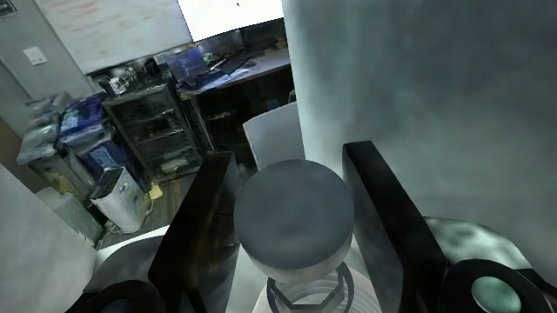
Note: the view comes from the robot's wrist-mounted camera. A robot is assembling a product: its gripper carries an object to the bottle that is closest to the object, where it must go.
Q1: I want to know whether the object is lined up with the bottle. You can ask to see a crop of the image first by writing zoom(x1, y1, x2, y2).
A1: zoom(140, 83, 370, 313)
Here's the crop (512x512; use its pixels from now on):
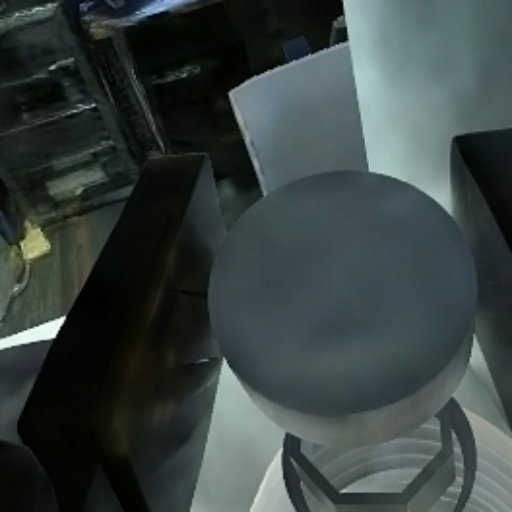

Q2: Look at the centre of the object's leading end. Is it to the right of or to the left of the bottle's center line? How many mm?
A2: right, 0.5 mm

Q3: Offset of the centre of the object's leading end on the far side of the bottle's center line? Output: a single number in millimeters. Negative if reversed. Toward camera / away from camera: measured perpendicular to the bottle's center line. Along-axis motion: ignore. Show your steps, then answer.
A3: Leading end at (349, 320), bottle at (369, 421)
Gap along the axis ≈ 19.7 mm
Pushed straight on, it lands at (369, 407)
Its miss has a component of 14.1 px to the far side
Scale that way ≈ 7.09 px/mm
Offset = 14.1 / 7.09 = 2.0 mm
Answer: +2.0

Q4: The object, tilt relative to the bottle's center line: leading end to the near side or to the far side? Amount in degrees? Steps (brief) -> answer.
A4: If it were straight, the object would be seen about 36° from end-on
It's seen about 24° from end-on
Its upper end leans 36 - 24 = 12° to the near side, so its leading end points to the far side
Answer: far side, 12 degrees
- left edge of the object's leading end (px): (231, 349)
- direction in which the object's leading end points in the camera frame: [0.15, 0.60, 0.78]
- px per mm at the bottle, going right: 7.6
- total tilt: 12 degrees
